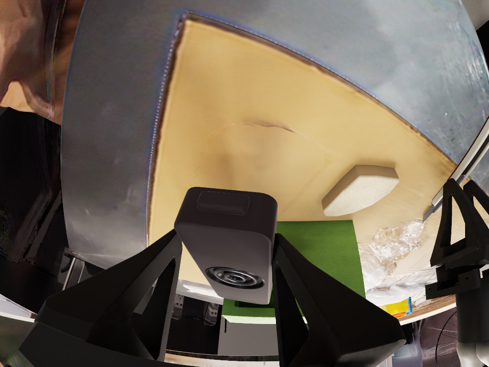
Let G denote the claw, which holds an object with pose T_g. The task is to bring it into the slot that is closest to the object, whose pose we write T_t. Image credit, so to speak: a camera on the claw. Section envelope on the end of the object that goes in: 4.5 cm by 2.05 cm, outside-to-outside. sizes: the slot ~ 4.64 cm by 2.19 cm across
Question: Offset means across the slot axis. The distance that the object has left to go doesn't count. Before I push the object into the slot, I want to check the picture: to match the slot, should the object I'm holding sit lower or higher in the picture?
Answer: lower
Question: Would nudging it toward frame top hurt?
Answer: Yes
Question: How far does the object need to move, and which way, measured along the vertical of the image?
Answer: 3.9 mm toward the bottom
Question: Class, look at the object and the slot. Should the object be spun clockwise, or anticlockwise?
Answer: anticlockwise
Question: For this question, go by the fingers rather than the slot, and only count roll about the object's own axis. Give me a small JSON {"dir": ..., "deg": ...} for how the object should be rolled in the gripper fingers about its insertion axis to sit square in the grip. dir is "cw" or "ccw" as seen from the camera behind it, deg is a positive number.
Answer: {"dir": "ccw", "deg": 10}
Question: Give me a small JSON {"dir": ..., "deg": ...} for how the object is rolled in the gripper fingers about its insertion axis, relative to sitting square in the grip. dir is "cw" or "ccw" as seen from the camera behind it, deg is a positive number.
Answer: {"dir": "cw", "deg": 10}
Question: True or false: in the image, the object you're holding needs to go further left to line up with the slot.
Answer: False
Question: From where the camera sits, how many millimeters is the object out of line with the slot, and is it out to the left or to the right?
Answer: 13.4 mm, to the left
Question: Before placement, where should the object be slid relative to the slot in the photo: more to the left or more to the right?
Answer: It should be slid more to the right.
